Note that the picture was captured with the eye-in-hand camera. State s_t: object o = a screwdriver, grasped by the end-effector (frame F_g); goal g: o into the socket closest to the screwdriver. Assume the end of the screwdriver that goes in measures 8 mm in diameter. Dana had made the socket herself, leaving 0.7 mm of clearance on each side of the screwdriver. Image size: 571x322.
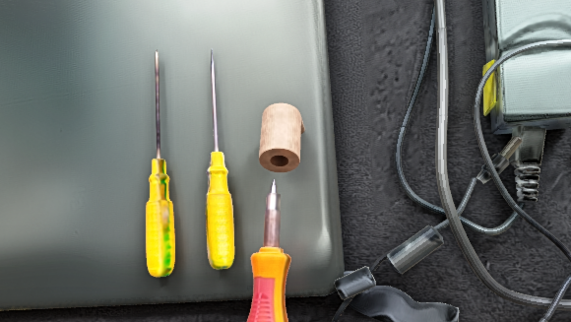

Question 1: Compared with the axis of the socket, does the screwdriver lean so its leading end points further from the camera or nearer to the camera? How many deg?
18° nearer

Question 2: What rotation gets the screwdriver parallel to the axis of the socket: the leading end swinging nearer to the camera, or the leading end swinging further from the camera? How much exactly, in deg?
18° further

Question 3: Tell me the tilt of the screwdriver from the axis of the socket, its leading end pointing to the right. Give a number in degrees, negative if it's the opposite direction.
-1

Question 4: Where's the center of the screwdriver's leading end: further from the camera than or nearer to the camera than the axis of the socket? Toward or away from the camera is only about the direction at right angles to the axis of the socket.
Further

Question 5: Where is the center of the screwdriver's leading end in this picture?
(274, 179)

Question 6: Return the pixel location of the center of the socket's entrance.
(279, 160)

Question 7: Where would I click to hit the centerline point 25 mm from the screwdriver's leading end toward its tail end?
(272, 228)

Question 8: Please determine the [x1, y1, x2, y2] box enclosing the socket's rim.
[270, 155, 288, 166]

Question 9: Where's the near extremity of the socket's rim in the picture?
(279, 155)

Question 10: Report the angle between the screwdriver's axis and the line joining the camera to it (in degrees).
74

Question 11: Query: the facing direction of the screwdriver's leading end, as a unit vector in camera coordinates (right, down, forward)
[0.03, -0.98, 0.21]

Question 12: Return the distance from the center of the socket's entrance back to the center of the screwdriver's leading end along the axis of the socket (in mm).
8

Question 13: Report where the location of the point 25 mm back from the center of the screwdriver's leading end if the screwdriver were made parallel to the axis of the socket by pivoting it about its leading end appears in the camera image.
(271, 223)

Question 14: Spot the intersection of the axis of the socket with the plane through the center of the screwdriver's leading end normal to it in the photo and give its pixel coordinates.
(278, 173)

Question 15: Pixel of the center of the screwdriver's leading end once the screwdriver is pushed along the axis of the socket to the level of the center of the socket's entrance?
(274, 167)
